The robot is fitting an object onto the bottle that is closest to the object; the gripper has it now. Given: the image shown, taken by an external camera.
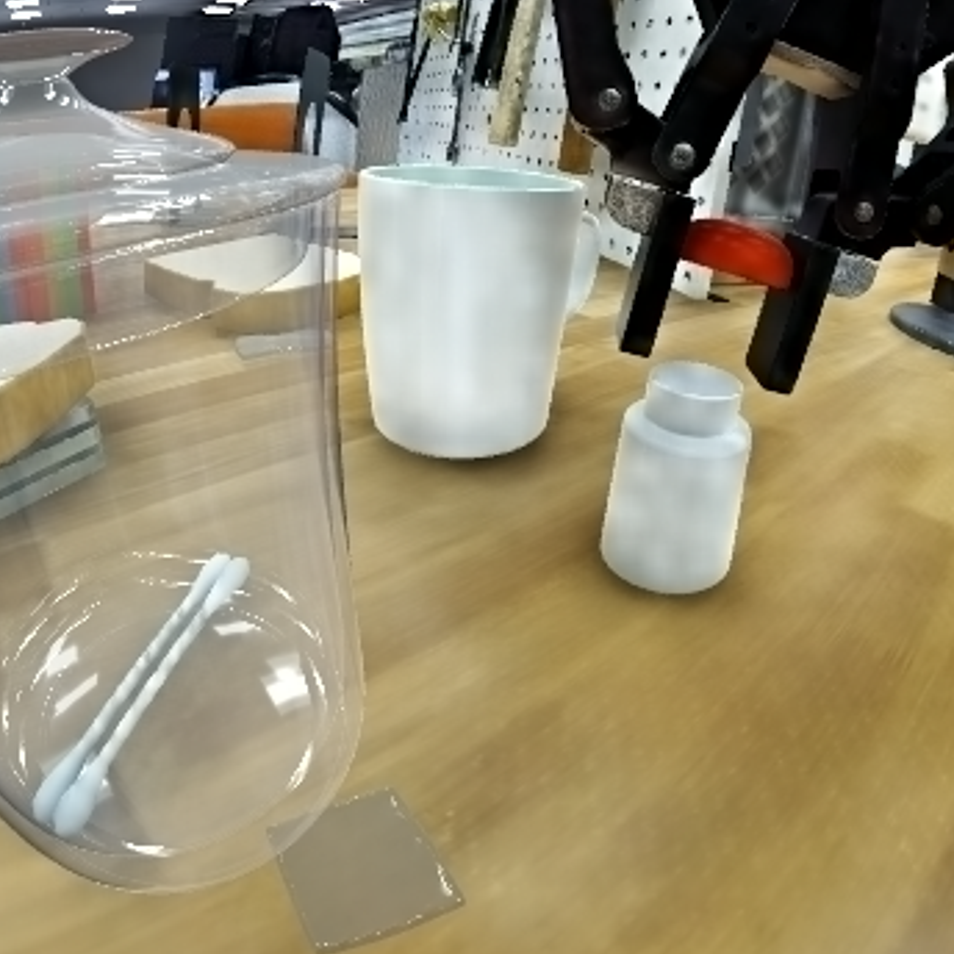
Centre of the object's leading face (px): (728, 273)
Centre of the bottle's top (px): (697, 377)
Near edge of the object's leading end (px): (730, 274)
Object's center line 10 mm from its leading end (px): (740, 233)
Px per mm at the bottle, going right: 4.4
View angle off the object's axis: 89 degrees
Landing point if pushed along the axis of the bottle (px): (712, 359)
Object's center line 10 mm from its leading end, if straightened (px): (735, 232)

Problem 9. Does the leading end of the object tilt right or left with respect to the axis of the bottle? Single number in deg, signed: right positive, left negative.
-6

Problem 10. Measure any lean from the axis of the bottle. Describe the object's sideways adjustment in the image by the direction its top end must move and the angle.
Left, 6°

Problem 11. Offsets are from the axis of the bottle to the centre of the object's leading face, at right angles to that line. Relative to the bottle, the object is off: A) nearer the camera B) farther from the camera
B

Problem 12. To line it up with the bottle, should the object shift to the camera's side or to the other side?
the camera's side

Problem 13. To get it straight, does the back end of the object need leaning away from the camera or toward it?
Toward the camera
